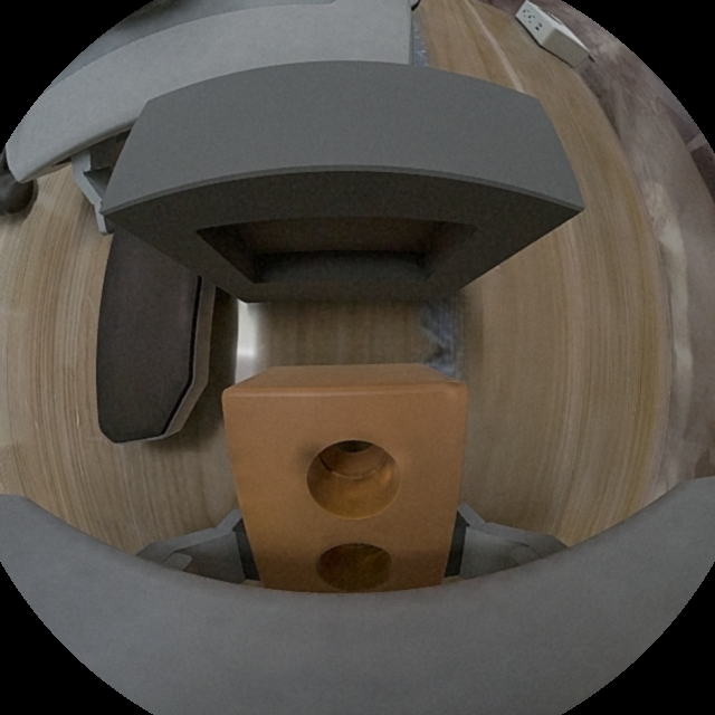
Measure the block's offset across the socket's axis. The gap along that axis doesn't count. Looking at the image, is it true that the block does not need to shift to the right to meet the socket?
Yes
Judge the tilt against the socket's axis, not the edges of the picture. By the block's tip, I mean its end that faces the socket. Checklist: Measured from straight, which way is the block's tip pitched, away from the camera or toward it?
The tip is pitched 6° toward the camera.
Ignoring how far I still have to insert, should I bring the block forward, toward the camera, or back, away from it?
I should bring it forward.
